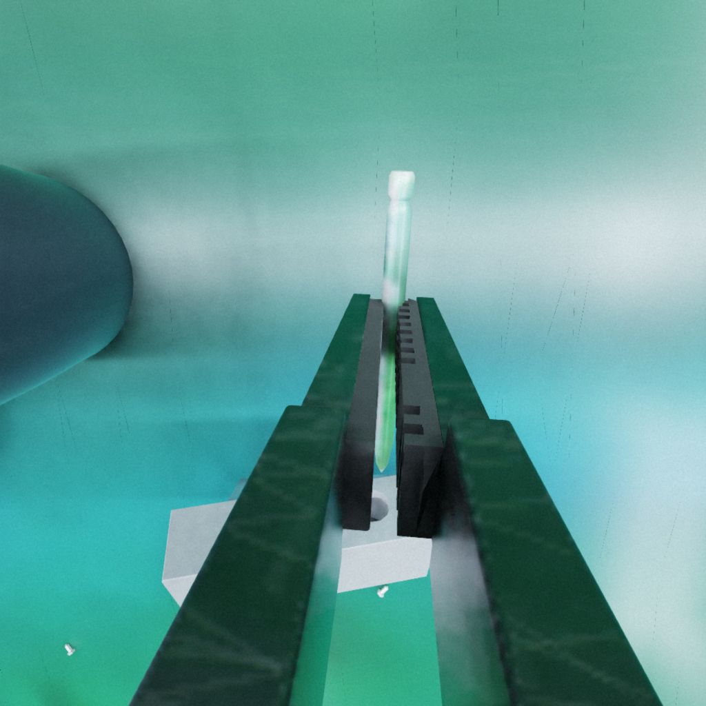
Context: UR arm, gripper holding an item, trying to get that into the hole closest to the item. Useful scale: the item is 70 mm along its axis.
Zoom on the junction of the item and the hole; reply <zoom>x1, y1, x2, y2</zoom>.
<zoom>270, 390, 480, 600</zoom>
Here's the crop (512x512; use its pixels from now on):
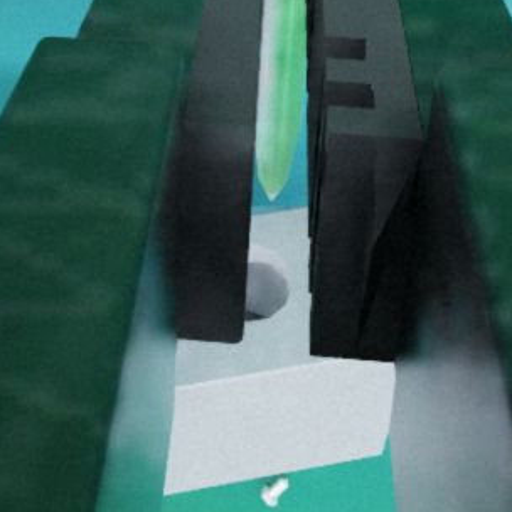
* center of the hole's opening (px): (249, 281)
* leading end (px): (271, 202)
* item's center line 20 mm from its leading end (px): (282, 35)
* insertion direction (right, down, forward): [-0.01, 0.73, 0.68]
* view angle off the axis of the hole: 28 degrees
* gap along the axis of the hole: 16.9 mm
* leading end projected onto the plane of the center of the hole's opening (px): (264, 284)
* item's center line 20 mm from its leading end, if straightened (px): (282, 79)
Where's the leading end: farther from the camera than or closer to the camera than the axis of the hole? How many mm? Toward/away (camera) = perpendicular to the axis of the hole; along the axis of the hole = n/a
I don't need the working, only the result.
closer, 0.2 mm
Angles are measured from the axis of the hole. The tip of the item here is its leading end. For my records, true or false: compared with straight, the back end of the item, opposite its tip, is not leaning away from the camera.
False
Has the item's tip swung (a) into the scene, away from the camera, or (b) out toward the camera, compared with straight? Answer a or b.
b
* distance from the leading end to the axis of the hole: 1.6 mm
